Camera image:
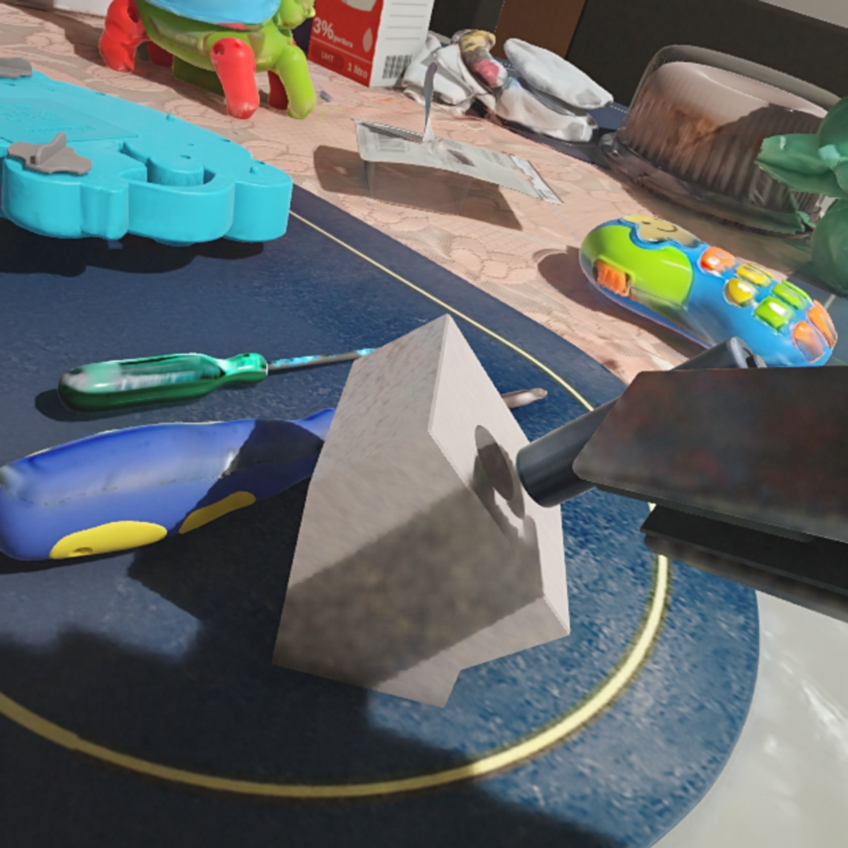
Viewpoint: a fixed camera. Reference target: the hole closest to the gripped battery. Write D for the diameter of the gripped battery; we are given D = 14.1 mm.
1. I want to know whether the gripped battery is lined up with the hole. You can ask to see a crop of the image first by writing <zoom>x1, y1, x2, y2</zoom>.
<zoom>430, 360, 670, 600</zoom>
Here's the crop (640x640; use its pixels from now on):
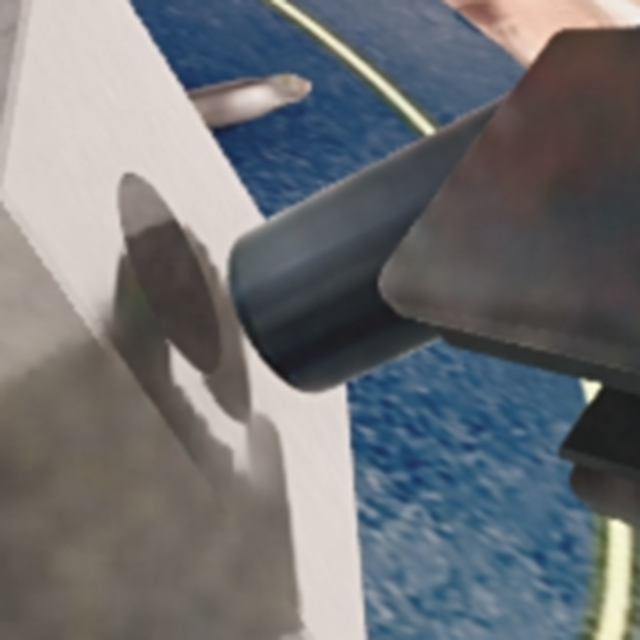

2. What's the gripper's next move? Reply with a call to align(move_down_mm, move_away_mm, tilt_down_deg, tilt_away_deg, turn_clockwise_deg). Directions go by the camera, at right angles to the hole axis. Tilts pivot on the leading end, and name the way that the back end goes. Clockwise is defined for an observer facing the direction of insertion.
align(-6.4, -1.3, 4, 14, 0)
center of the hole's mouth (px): (170, 272)
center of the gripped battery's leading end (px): (278, 315)
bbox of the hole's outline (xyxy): [117, 172, 221, 374]
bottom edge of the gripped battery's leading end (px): (318, 396)
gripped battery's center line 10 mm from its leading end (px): (381, 263)
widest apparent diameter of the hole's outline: 217 px
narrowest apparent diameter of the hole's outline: 63 px

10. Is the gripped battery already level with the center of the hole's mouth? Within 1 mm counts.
no
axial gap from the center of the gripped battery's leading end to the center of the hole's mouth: 6.4 mm
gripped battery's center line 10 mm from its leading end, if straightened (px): (395, 267)
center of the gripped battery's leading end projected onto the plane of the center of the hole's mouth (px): (205, 344)
